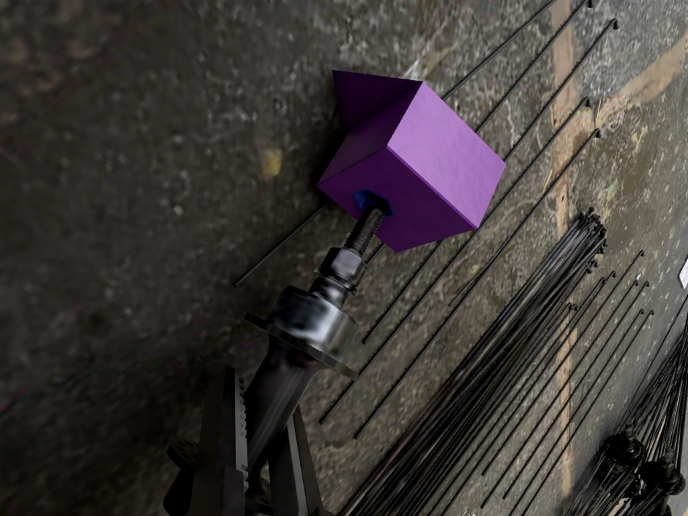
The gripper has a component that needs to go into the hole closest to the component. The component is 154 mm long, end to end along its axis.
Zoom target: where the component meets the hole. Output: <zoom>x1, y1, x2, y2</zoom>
<zoom>290, 180, 470, 360</zoom>
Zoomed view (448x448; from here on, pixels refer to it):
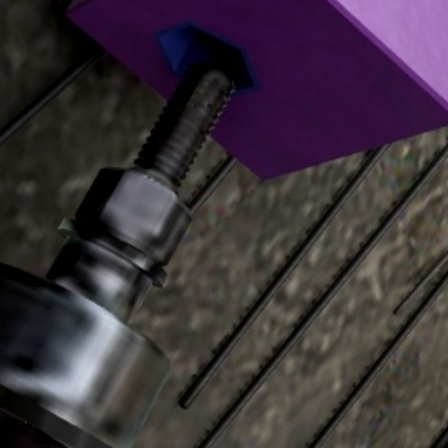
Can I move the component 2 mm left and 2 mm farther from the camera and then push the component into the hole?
Not yet. Swing the component's back end 14.6° closer to the camera, pivoting on its leading end. Then make that move, and push it straight in.
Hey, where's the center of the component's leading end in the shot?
(213, 71)
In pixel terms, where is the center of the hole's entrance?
(206, 61)
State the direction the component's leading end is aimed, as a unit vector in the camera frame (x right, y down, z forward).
[0.48, -0.86, 0.19]
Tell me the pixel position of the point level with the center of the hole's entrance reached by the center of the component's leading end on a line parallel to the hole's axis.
(220, 60)
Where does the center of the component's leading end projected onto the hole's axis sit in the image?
(200, 72)
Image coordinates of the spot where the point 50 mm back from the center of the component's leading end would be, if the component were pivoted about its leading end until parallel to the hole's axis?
(49, 373)
